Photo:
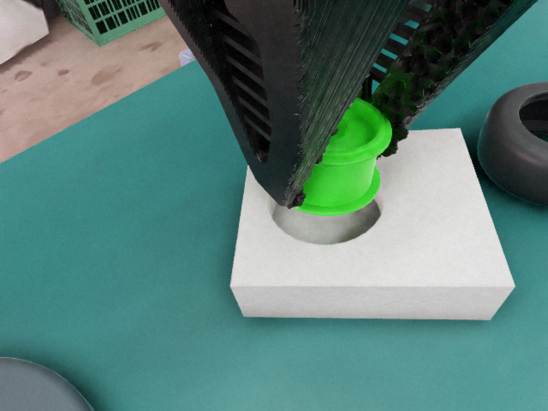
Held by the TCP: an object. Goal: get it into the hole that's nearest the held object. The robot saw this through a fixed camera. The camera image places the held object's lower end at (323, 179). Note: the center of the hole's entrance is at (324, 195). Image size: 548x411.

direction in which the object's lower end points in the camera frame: [0.01, 0.70, 0.71]
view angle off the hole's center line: 40 degrees
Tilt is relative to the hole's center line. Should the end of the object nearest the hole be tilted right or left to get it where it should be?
right
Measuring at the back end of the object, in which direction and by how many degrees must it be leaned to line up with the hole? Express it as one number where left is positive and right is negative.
+6°
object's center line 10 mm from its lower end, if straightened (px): (322, 156)
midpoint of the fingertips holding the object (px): (318, 171)
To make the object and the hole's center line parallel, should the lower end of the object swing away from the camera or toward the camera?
away
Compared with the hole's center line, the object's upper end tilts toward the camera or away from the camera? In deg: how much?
6 degrees away
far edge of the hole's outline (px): (323, 155)
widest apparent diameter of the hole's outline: 118 px
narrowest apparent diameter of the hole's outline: 89 px
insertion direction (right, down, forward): [0.12, 0.62, 0.77]
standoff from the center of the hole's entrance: 8 mm
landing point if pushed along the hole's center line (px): (324, 195)
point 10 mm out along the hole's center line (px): (323, 175)
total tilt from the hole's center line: 9 degrees
